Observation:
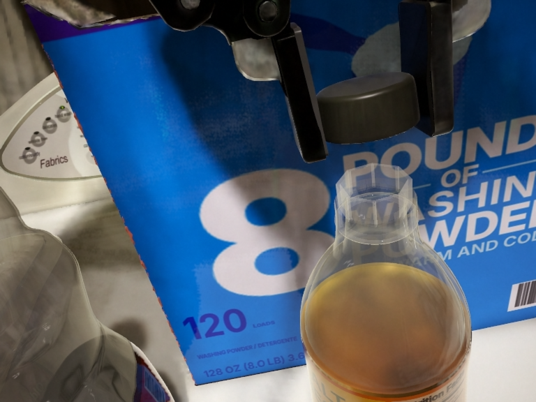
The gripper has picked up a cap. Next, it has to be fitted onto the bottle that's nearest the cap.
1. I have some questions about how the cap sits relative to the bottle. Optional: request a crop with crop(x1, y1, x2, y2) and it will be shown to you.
crop(280, 40, 470, 230)
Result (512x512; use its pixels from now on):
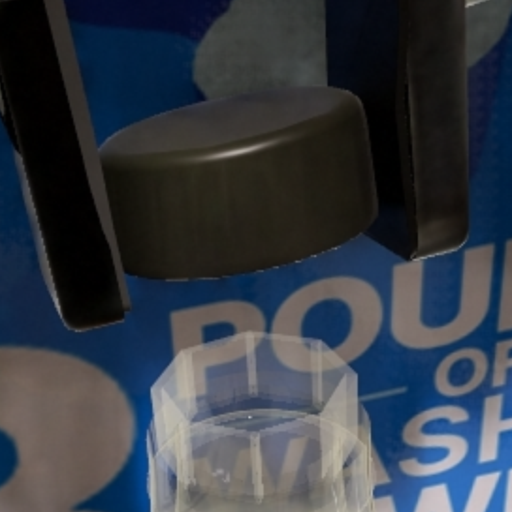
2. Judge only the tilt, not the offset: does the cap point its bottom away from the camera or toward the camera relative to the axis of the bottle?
Toward
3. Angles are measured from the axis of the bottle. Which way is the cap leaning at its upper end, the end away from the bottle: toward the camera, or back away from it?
Back away from it
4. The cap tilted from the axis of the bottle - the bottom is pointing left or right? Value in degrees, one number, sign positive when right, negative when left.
+5
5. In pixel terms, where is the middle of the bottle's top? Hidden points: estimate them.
[251, 380]
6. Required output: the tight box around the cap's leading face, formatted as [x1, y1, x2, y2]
[110, 193, 378, 281]
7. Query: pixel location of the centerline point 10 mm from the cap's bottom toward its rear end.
[227, 148]
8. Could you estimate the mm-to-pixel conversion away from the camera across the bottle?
4.4
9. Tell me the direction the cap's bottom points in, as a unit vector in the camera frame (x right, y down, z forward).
[0.24, 0.89, 0.39]
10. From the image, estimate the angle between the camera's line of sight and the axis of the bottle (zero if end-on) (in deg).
57°
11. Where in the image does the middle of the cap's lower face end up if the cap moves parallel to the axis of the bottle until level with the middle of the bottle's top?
[248, 379]
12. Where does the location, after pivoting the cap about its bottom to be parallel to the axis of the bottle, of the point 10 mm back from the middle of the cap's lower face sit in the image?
[236, 151]
